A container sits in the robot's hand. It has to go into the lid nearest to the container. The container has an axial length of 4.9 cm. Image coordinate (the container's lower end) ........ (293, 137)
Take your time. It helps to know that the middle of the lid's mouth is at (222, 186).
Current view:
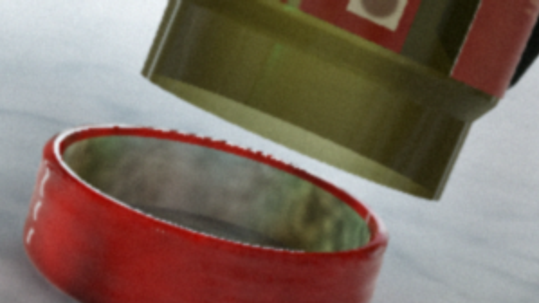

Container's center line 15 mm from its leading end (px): (338, 25)
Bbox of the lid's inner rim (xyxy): [58, 126, 377, 251]
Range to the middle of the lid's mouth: 19.8 cm
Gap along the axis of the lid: 7.8 mm

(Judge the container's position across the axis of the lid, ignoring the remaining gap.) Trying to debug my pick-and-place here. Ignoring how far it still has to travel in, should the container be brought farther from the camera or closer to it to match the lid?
Closer

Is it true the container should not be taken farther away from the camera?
Yes
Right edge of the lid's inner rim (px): (378, 229)

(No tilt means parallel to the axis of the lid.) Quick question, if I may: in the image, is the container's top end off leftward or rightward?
It is off 7° rightward.
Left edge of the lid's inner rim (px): (59, 140)
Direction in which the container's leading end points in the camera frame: [-0.40, 0.90, 0.16]

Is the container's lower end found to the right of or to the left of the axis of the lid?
Right

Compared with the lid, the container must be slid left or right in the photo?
Left

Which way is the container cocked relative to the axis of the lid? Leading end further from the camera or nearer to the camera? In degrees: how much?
Nearer, 10 deg
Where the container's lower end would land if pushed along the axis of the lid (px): (277, 195)
